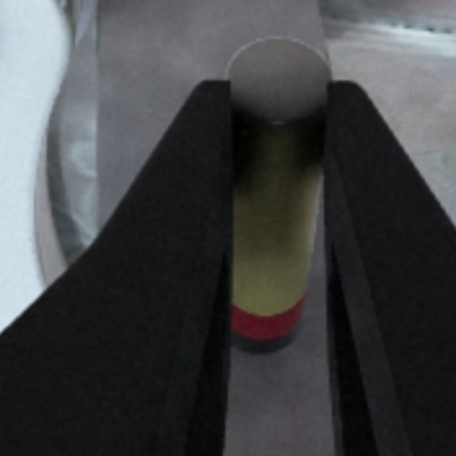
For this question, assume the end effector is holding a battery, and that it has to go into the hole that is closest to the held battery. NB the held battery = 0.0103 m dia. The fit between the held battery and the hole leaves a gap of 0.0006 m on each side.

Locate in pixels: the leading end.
(261, 306)
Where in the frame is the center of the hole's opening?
(257, 312)
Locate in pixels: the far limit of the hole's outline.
(260, 272)
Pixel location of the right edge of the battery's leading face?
(300, 310)
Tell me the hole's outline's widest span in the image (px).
95 px
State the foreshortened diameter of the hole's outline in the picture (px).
81 px
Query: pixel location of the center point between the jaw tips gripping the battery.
(278, 127)
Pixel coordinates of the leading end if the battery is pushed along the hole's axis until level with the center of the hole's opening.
(259, 328)
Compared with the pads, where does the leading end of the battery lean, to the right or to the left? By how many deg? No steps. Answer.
left, 2.8°
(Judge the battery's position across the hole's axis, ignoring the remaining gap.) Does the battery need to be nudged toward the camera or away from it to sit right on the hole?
Away from it
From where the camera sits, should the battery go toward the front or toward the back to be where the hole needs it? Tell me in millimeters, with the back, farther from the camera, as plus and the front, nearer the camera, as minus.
+2 mm
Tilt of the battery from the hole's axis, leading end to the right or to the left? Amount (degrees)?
right, 0.1°
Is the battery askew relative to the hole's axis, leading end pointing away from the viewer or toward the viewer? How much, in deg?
away, 8.4°
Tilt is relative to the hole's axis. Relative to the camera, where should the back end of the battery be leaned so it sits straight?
Away from the camera
